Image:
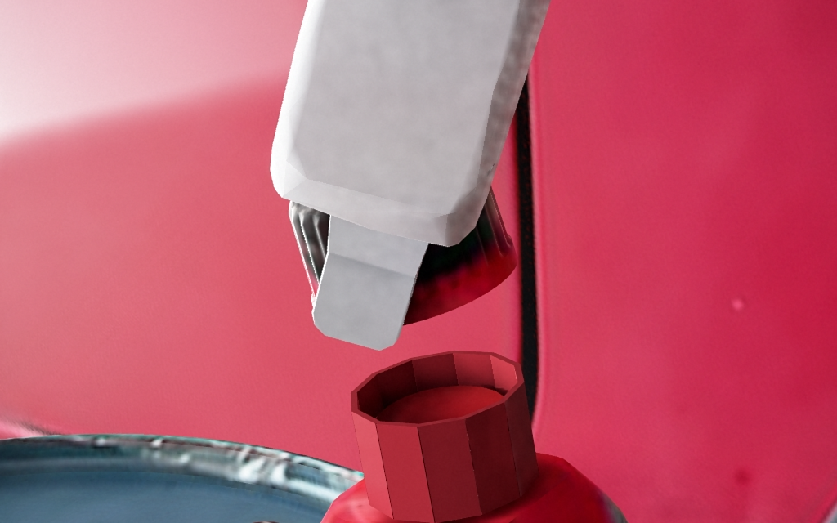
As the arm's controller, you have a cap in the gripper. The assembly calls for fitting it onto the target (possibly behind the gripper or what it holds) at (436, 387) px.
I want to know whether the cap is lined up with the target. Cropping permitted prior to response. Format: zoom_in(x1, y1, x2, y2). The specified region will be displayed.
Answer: zoom_in(250, 223, 550, 523)
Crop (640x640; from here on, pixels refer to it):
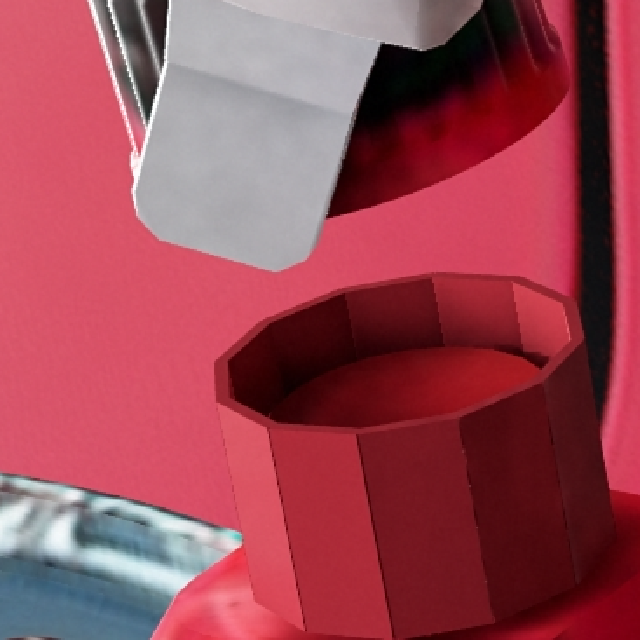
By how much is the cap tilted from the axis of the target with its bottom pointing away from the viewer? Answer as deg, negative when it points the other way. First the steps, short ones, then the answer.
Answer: If it were straight, the cap would be seen about 69° from end-on
It's seen about 72° from end-on
Its upper end leans 72 - 69 = 3° away from the viewer, so its bottom points toward the viewer
So: -3
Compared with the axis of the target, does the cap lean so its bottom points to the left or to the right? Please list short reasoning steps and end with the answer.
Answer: Bottom at [355, 135]
10 mm back along its center line: [327, 43]
If it were straight, that would be at [339, 42]
The difference has a component of 12.3 px to the left
At about 10.1 px/mm, that's 12.3 / 10.1 = 1.2 mm
Its upper end leans asin(1.2 / 10) = 7° that way, so its bottom points to the right
So: right
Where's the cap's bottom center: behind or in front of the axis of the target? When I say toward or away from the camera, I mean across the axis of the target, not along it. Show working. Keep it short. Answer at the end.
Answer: Bottom at [355, 135], target at [397, 350]
Gap along the axis ≈ 23.1 mm
Pushed straight on, it lands at [392, 344]
Its miss has a component of 6.2 px away from the viewer
Scale that way ≈ 3.92 px/mm
Offset = 6.2 / 3.92 = 1.6 mm
So: behind
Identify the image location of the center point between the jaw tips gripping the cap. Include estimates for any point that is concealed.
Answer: [267, 132]
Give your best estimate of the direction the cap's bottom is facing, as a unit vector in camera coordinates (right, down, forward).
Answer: [0.28, 0.91, 0.30]
